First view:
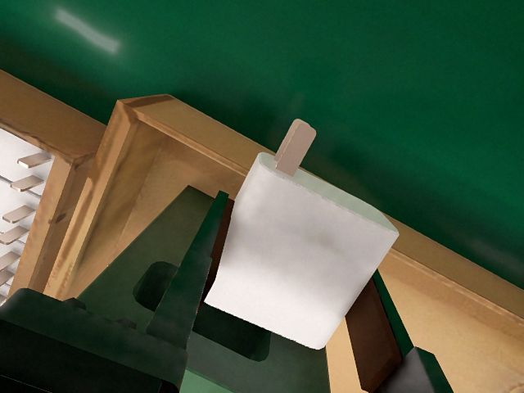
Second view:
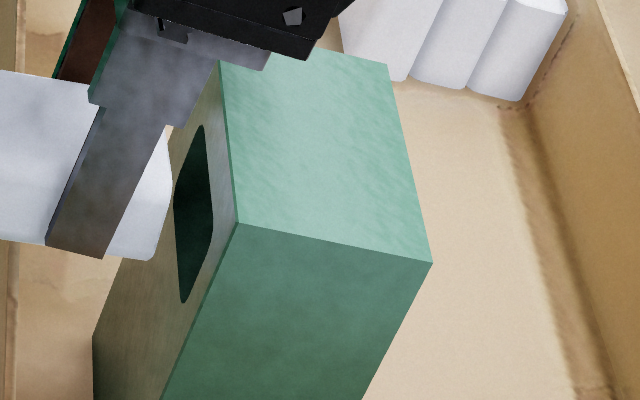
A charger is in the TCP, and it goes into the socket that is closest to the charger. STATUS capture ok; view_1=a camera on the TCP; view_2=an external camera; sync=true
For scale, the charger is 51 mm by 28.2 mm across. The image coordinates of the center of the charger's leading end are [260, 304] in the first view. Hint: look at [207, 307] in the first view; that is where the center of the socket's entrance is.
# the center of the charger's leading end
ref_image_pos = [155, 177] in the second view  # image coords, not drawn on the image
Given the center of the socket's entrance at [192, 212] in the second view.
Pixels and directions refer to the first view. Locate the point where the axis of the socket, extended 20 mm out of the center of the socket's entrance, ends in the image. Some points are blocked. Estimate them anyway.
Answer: [231, 265]

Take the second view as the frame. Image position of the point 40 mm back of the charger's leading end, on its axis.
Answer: [15, 155]

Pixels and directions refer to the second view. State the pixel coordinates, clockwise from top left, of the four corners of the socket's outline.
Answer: [202, 114], [215, 234], [181, 314], [171, 192]

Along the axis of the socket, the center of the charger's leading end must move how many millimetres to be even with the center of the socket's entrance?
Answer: 8.8 mm

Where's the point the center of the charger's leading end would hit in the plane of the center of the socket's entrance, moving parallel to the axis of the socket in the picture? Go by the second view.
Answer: [184, 183]

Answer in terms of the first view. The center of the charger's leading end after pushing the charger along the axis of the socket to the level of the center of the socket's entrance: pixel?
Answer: [249, 321]

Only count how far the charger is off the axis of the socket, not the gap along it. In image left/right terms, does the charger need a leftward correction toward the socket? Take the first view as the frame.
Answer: Yes

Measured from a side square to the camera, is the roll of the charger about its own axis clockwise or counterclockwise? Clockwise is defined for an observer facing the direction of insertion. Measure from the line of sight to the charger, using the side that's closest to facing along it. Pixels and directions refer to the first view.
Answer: Counterclockwise

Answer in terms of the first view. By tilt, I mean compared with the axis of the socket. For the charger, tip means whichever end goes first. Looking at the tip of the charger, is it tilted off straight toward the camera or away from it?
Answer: Toward

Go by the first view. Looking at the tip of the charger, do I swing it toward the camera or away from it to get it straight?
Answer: Away

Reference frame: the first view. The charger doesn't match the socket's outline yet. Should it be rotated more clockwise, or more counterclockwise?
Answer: It should be rotated more clockwise.

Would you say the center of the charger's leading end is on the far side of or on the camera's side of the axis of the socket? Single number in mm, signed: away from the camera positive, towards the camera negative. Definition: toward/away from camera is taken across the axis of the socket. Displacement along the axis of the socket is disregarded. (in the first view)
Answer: 6.3

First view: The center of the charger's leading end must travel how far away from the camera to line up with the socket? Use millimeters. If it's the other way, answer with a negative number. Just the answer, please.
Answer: -6.3
